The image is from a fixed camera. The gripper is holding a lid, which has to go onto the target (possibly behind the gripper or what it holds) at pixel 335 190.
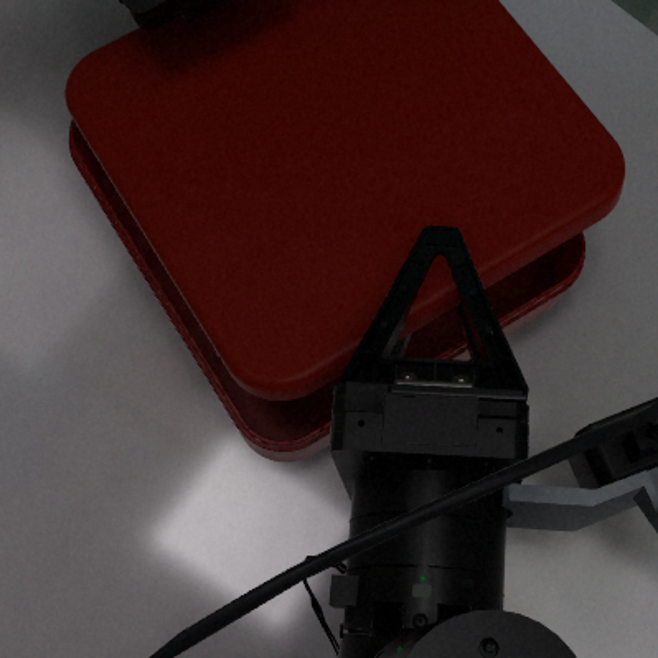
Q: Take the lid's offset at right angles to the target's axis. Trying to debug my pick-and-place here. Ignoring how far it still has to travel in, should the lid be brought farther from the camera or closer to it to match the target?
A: Closer
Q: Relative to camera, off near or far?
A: Far
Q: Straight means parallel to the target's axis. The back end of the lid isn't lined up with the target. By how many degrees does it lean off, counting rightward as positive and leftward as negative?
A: -9.4°
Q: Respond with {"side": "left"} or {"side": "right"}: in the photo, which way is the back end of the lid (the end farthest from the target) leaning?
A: {"side": "left"}
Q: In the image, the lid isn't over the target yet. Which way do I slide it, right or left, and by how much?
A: Left, 2 mm
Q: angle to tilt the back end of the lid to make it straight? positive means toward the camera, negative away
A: +11.1°
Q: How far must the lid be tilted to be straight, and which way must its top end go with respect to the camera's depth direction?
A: 11.1 degrees, top end toward the camera
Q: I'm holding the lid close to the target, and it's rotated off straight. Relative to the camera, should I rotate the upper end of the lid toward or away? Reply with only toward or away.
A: toward
